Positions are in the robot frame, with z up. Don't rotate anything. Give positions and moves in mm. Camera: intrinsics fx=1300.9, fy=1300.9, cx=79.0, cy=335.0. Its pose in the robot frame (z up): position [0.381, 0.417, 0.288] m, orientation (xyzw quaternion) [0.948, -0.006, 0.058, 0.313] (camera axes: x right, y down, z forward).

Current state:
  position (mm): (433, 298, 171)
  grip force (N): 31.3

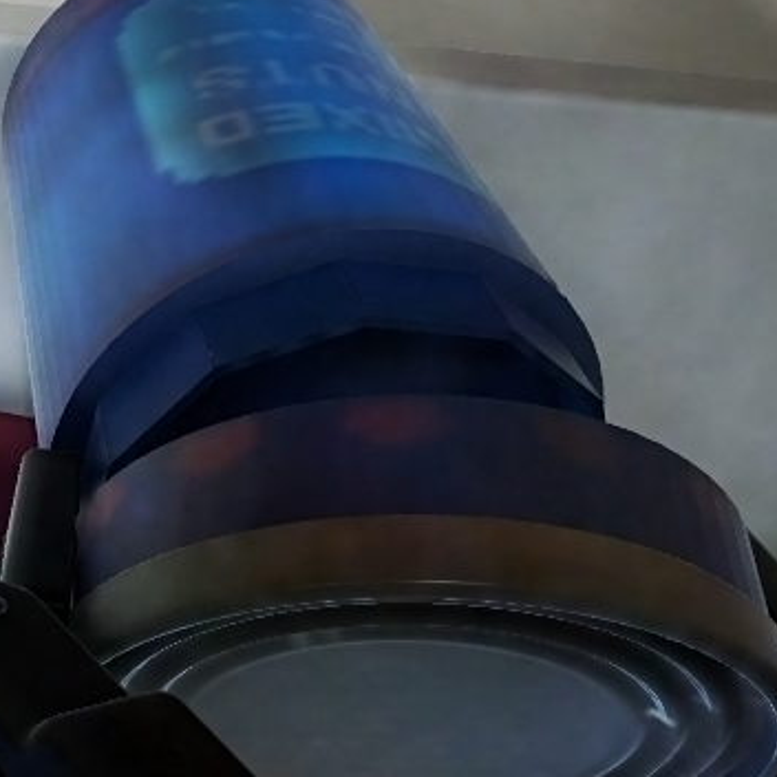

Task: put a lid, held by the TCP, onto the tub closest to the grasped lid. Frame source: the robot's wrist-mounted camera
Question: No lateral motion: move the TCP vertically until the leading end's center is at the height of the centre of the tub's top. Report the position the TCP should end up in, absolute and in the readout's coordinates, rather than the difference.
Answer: (433, 298, 157)
